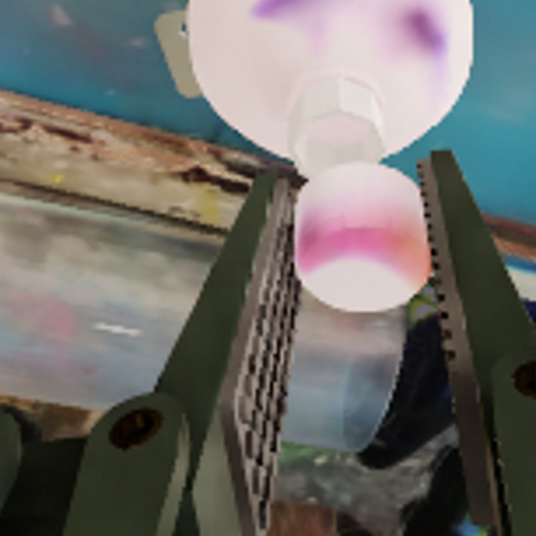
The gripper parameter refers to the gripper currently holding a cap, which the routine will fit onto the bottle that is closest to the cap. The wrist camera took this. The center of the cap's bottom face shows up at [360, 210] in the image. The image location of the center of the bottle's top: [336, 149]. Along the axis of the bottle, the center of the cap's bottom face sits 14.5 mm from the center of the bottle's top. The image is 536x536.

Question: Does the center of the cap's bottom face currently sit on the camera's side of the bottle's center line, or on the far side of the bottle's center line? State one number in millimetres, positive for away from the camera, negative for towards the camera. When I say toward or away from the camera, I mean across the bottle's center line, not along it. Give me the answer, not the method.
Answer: 5
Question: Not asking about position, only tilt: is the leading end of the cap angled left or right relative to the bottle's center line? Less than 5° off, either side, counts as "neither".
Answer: neither
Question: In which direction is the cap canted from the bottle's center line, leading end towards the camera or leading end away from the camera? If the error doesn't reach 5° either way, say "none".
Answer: none
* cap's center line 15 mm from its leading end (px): [363, 267]
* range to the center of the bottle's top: 18.1 cm
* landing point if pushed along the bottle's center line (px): [356, 164]
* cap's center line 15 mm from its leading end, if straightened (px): [364, 266]
